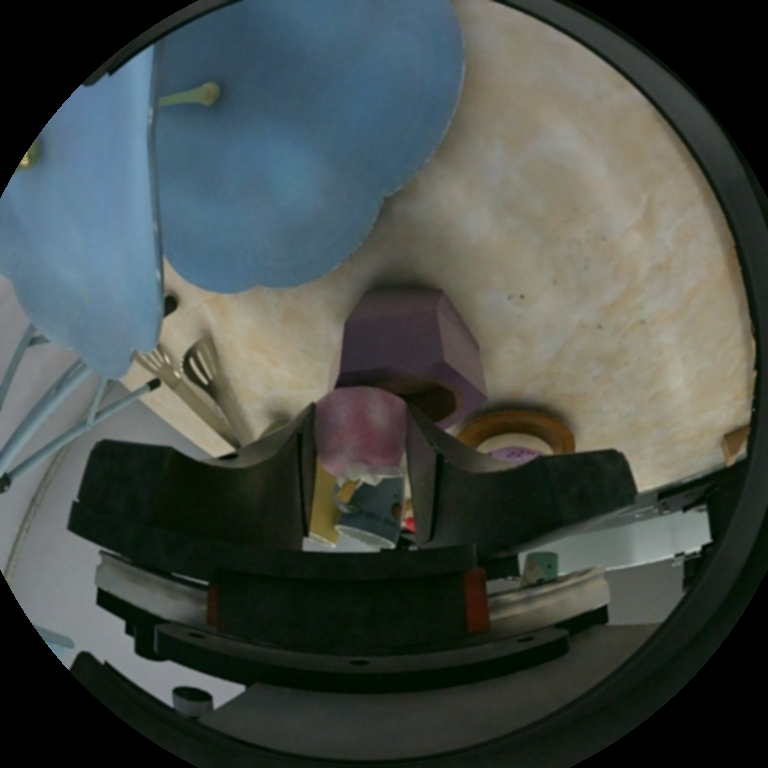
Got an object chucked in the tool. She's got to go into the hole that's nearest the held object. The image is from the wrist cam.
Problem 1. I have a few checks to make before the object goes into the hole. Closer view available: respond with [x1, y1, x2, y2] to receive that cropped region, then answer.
[210, 290, 510, 590]
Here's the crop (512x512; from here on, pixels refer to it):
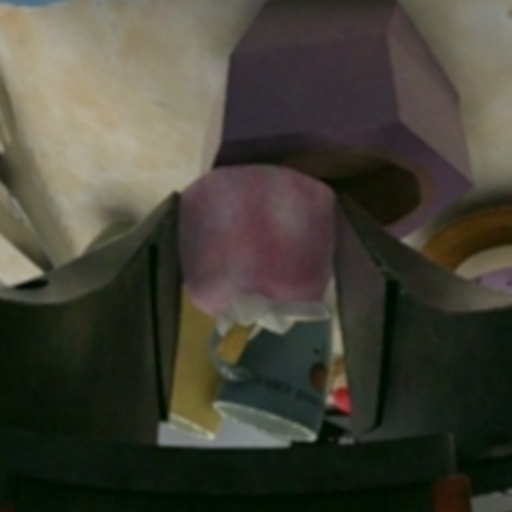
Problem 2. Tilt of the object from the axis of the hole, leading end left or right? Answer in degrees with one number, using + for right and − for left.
-1
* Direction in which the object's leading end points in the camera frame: [-0.02, -0.80, 0.59]
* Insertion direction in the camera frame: [0.00, -0.86, 0.51]
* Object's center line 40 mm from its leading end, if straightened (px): (254, 334)
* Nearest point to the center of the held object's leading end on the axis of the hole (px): (331, 212)
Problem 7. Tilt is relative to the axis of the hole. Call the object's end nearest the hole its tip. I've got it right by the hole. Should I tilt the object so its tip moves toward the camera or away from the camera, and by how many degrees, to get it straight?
Tip toward the camera, 6°
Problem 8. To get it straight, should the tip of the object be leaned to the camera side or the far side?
Lean it 6° to the camera side.
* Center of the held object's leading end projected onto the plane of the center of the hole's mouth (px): (258, 200)
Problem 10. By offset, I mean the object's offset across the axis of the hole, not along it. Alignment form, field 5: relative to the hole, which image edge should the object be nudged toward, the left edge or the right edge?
Right edge
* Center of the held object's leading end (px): (257, 211)
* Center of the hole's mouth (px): (331, 201)
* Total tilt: 6 deg
